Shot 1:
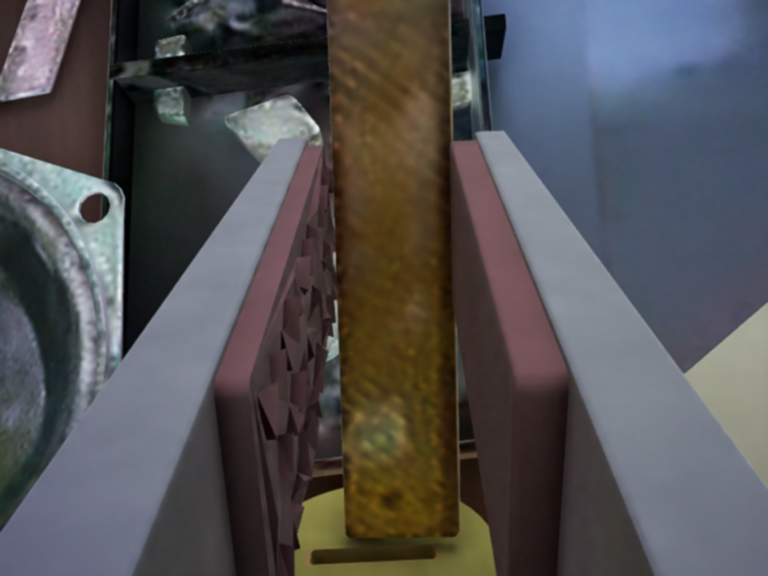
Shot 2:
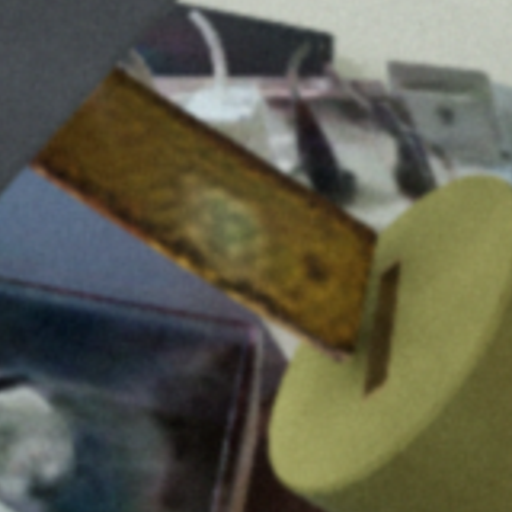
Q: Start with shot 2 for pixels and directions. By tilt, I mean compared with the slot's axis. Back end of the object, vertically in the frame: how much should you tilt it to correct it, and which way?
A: 4°, up

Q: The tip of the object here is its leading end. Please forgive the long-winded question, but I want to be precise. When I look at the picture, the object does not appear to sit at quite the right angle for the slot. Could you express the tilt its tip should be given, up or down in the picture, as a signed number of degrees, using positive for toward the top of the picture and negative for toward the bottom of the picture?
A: -4°

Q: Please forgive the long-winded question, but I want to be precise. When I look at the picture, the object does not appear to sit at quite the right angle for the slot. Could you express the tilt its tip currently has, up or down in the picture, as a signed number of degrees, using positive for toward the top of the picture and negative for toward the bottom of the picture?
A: +4°

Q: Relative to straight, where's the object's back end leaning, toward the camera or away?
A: It's leaning away from the camera.

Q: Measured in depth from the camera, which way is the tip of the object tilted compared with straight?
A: Toward the camera

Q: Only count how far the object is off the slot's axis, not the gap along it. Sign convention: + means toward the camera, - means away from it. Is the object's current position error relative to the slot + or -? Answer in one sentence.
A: The error is -.

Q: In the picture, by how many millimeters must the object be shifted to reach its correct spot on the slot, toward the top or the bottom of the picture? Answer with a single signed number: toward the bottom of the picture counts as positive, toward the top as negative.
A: +0.9 mm
